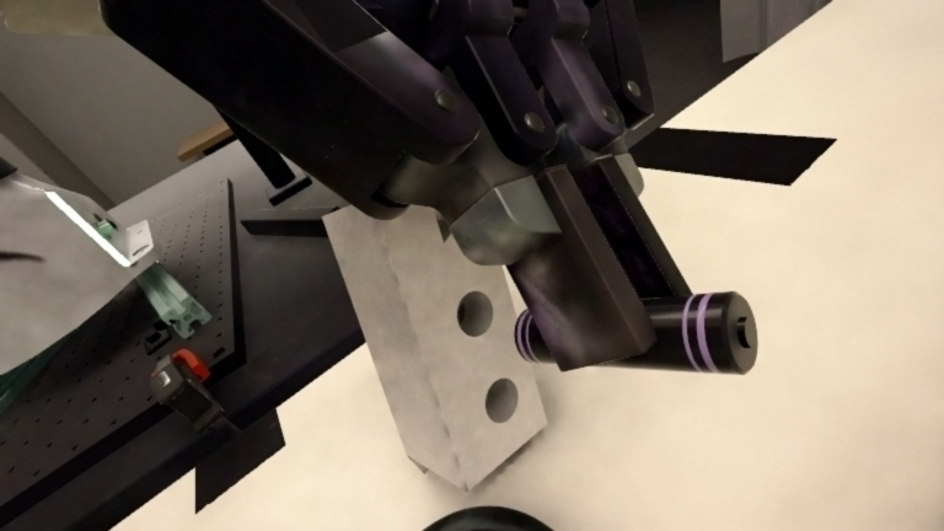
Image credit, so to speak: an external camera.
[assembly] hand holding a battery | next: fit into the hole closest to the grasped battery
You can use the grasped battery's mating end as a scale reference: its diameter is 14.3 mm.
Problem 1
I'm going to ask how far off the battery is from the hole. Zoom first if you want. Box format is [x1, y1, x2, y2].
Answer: [310, 51, 790, 531]
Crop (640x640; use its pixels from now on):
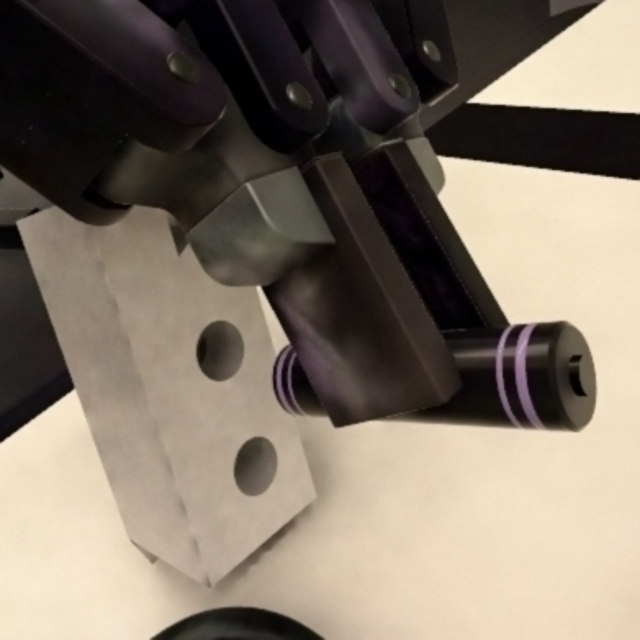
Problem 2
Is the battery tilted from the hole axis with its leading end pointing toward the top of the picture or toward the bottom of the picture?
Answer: Down
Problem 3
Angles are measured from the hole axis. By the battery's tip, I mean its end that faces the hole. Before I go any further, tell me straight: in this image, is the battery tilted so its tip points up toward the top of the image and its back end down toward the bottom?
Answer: No
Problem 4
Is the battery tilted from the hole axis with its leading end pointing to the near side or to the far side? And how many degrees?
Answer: 0°
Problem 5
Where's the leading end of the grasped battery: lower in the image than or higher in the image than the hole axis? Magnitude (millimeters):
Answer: 4.6 mm lower
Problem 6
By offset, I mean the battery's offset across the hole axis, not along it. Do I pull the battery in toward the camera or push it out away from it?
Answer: Push it out away from the camera, 7.1 mm.
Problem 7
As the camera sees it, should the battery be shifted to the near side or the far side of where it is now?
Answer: the far side
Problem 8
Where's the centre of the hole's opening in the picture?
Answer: (221, 350)
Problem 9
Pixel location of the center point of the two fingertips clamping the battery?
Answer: (425, 384)
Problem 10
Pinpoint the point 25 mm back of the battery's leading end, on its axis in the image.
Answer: (410, 377)
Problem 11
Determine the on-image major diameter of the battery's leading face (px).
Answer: 74
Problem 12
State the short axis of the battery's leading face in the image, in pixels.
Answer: 51
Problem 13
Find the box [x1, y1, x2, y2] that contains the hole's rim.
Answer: [196, 320, 244, 381]
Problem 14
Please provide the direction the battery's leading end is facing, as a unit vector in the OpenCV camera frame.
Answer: [-0.62, 0.13, 0.77]
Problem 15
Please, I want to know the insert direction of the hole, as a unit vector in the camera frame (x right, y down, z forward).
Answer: [-0.61, 0.04, 0.79]
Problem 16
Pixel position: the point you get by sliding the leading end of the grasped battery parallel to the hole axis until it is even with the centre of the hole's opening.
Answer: (196, 367)
